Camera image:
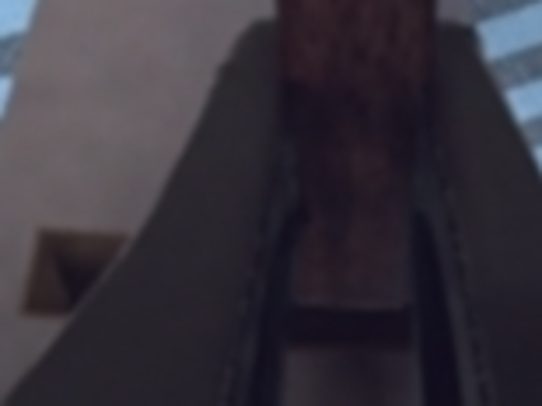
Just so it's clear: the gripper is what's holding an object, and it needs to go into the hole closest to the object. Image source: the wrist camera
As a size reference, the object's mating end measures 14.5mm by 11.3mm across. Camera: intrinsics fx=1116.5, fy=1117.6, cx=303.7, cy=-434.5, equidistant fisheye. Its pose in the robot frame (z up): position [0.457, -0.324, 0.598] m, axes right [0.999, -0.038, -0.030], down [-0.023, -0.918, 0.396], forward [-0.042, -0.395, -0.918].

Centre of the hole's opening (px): (354, 284)
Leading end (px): (352, 272)
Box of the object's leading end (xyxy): [286, 233, 416, 312]
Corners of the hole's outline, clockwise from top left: (270, 226), (438, 223), (446, 342), (264, 345)
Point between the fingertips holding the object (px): (356, 61)
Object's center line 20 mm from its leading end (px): (354, 173)
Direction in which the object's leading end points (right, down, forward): [0.02, 0.92, 0.40]
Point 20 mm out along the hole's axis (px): (353, 192)
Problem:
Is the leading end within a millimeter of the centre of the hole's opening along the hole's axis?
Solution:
No
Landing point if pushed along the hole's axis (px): (352, 303)
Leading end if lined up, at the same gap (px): (354, 252)
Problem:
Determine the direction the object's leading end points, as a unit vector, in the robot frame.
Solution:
[-0.02, -1.00, 0.00]
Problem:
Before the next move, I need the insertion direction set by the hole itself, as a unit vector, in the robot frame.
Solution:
[0.00, -1.00, 0.00]
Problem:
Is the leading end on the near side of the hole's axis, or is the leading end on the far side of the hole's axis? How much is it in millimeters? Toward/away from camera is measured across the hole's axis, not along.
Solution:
2.7 mm to the near side
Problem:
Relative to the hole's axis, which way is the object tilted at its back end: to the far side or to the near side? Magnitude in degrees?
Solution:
0 deg
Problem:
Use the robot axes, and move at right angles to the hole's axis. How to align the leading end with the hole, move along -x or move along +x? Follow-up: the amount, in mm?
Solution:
0.2 mm +x
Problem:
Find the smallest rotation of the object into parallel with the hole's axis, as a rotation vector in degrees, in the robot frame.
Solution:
[0, 0, 1]
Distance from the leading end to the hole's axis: 2.7 mm
